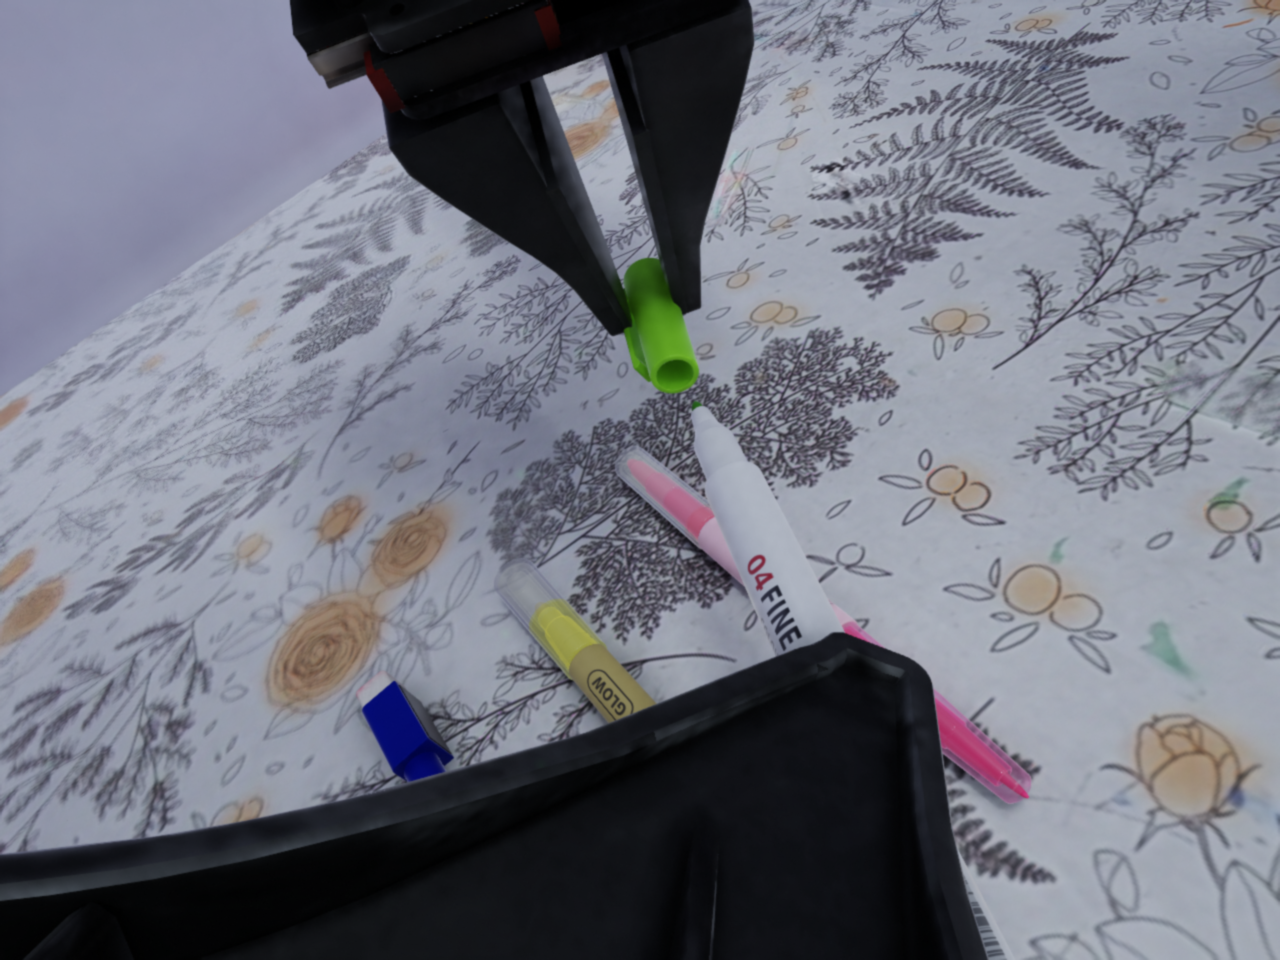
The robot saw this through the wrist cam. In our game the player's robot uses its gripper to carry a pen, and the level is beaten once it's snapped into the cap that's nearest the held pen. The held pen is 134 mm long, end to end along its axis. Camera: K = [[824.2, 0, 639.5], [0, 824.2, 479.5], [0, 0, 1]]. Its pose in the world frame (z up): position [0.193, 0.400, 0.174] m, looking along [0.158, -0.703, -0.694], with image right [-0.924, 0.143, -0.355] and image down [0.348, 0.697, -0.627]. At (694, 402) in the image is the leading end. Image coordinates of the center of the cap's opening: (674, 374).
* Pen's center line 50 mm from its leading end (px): (789, 601)
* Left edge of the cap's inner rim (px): (656, 380)
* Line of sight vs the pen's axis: 41 deg
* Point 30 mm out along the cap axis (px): (700, 466)
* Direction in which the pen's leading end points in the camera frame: [-0.23, -0.66, 0.72]

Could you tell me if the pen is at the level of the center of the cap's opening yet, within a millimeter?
No
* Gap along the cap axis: 26.3 mm
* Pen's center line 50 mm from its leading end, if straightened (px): (758, 614)
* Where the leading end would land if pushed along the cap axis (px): (671, 324)

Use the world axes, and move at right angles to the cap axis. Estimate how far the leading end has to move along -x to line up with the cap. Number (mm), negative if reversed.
-3.8

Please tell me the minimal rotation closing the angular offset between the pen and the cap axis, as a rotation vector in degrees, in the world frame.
[0, 0, -6]

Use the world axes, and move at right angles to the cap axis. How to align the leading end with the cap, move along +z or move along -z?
-z

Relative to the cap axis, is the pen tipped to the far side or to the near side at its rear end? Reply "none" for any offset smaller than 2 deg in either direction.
none

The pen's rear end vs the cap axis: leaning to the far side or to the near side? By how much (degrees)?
Near side, 1 deg

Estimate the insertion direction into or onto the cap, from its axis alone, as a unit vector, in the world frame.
[0.00, -1.00, 0.00]

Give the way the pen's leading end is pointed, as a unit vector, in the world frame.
[0.10, -1.00, 0.00]

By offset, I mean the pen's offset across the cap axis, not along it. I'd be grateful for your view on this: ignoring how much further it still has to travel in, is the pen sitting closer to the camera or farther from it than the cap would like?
closer

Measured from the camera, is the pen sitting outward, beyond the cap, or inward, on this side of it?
Inward
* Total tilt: 6 deg
